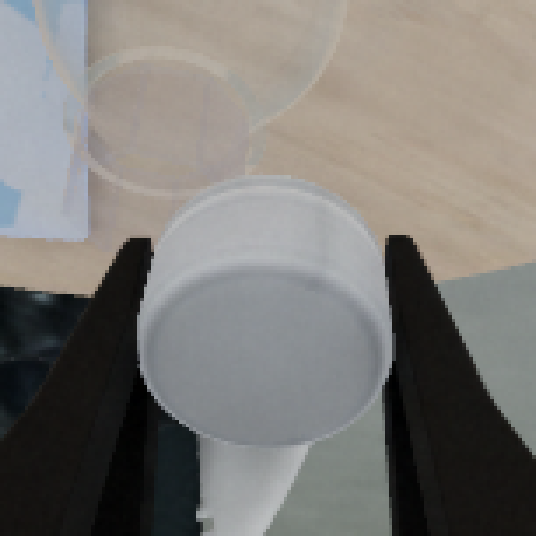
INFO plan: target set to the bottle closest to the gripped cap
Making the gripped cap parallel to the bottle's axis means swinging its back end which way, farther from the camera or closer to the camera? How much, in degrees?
Farther, 20°

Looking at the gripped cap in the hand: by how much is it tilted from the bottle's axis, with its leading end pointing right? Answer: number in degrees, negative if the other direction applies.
+2
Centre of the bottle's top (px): (149, 210)
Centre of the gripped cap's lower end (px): (269, 266)
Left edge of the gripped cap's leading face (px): (159, 253)
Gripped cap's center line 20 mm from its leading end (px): (263, 357)
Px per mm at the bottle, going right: 6.9
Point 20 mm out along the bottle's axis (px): (132, 327)
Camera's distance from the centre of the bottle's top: 13.5 cm
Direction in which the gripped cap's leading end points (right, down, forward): [0.02, -0.59, 0.81]
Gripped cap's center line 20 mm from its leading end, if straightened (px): (262, 391)
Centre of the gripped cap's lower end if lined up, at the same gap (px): (143, 249)
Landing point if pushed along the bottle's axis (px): (271, 225)
